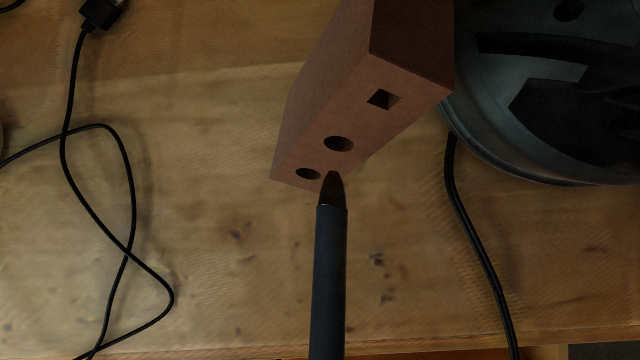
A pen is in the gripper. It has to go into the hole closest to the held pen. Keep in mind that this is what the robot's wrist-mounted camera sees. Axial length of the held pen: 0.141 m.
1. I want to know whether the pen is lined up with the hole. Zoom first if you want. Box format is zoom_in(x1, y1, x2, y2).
zoom_in(190, 110, 400, 320)
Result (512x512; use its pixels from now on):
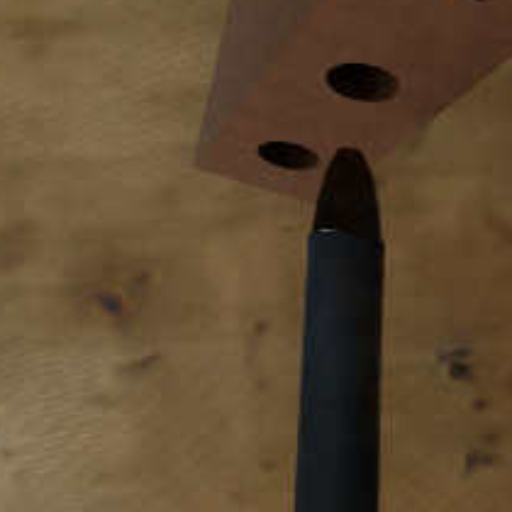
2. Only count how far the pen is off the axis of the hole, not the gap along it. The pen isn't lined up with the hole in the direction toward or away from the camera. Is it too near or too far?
Too near
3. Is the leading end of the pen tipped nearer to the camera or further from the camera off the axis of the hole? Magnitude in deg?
7 degrees nearer
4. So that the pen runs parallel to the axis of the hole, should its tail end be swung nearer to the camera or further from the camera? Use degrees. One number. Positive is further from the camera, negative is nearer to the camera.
-7
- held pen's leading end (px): [349, 148]
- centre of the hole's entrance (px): [362, 83]
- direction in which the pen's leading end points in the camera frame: [0.05, -0.95, 0.31]
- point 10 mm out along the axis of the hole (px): [354, 145]
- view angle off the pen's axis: 70 degrees
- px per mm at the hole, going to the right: 7.1
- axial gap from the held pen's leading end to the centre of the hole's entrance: 11.9 mm
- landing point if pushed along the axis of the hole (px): [360, 73]
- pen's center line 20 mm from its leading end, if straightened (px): [328, 290]
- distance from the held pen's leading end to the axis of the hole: 2.5 mm
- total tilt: 9 degrees
